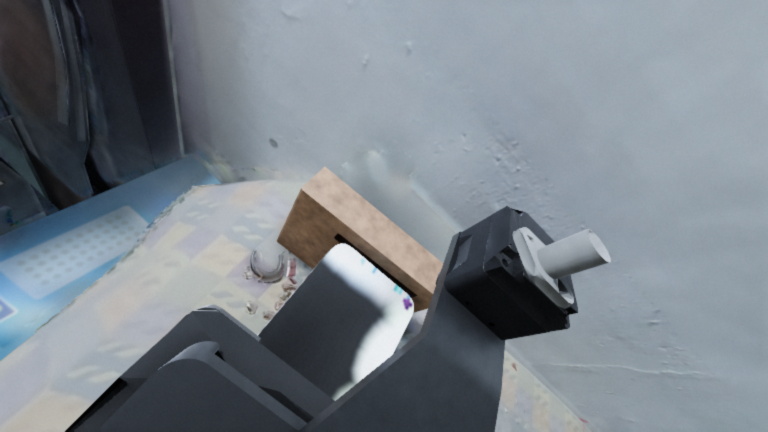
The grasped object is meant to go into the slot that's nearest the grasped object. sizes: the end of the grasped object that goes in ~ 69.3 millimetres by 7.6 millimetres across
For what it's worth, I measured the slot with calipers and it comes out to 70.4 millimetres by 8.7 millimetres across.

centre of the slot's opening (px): (375, 266)
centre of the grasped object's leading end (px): (378, 271)
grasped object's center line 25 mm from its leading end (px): (357, 302)
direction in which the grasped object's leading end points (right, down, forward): [0.50, -0.66, 0.55]
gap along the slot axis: 3.2 mm
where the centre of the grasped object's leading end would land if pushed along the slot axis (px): (380, 268)
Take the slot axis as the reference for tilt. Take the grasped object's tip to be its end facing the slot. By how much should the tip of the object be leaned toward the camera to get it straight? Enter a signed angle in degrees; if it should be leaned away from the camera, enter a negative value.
-6°
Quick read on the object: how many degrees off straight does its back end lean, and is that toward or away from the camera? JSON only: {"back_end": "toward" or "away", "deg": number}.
{"back_end": "away", "deg": 6}
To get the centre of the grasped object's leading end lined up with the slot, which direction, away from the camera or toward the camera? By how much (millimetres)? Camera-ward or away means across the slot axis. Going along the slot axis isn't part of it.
away, 1.6 mm
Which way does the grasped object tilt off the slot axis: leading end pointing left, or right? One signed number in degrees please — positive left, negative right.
-4
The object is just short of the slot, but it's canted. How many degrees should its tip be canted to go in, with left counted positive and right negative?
+4°
